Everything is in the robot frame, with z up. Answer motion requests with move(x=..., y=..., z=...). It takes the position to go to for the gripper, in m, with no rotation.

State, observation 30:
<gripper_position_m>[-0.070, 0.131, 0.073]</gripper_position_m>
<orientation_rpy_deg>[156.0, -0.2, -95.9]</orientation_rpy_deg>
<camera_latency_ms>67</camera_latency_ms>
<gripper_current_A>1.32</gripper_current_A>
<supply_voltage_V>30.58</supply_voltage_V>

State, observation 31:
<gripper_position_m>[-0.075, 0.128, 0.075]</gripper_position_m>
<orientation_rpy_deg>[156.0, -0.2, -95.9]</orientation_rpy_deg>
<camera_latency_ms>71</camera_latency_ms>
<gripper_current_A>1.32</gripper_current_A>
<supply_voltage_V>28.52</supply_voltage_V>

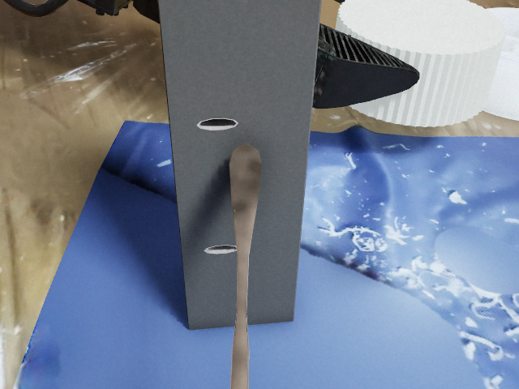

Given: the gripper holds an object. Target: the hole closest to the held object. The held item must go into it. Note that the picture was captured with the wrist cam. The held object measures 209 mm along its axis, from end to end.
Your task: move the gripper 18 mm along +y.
move(x=-0.075, y=0.146, z=0.075)
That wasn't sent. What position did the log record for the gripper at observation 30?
[-0.070, 0.131, 0.073]
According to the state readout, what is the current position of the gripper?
[-0.075, 0.128, 0.075]
